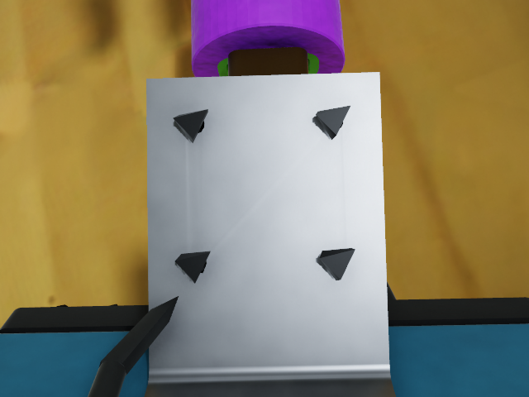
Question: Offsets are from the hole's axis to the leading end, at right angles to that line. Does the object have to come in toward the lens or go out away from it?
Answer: out
